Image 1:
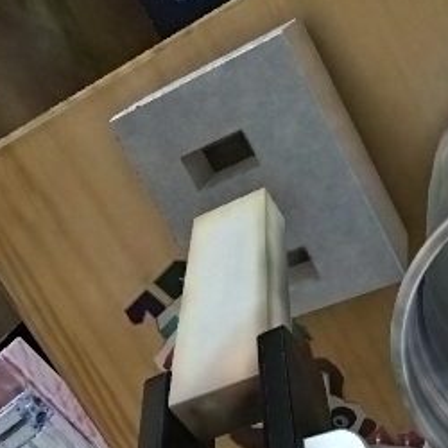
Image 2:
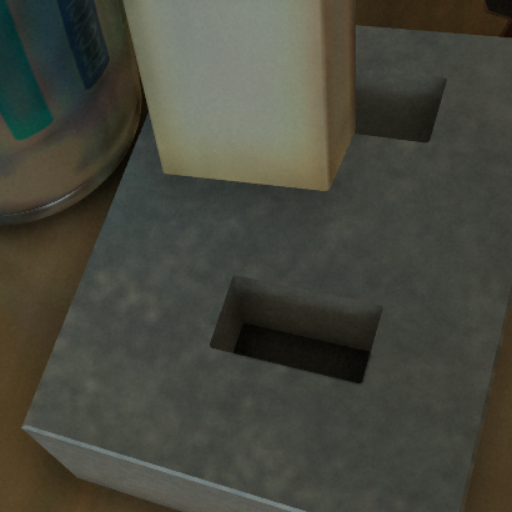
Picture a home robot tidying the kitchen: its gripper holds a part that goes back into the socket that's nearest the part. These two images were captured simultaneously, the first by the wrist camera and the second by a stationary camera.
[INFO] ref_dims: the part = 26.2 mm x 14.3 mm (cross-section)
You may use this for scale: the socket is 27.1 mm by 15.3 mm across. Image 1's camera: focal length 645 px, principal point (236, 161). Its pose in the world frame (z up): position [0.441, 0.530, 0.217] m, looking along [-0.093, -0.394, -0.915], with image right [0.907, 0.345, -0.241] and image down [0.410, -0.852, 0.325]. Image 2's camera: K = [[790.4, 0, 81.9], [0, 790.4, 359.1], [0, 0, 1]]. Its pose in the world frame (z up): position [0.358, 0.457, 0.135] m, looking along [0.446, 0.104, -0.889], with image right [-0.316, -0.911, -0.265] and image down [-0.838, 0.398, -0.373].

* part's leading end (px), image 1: (239, 218)
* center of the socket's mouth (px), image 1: (219, 161)
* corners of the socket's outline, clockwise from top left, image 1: (179, 157), (241, 128), (261, 165), (199, 192)
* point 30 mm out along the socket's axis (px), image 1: (195, 191)
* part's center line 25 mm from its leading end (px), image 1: (237, 267)
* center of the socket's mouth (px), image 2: (294, 326)
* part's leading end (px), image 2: (257, 153)
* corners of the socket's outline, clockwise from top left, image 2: (233, 274), (383, 305), (361, 384), (208, 347)
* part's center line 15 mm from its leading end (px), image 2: (247, 67)
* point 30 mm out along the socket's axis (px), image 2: (288, 242)
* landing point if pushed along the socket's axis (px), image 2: (268, 249)
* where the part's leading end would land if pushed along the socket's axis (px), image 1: (258, 185)

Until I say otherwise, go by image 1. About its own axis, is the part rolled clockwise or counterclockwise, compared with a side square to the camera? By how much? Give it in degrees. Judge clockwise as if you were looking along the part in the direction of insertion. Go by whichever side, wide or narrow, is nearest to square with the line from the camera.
30.5° counterclockwise

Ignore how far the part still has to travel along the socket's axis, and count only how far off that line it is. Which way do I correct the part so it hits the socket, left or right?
left

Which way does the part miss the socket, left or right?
right

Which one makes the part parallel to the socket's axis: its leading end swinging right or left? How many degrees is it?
12.1° right

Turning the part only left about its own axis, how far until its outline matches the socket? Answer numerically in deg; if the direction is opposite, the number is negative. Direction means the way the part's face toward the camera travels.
1.6

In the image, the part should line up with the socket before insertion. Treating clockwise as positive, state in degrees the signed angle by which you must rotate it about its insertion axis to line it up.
-1.6°

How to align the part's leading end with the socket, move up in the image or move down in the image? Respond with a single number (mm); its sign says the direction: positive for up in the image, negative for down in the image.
8

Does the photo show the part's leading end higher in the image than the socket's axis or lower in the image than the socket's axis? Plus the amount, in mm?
8 mm lower

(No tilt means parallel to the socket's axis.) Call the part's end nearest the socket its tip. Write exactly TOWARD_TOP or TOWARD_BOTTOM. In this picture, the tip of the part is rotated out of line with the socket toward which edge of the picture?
TOWARD_TOP

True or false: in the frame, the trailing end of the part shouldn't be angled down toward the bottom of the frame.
True

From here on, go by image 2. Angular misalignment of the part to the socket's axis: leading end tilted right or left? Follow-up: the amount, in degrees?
0.6° right
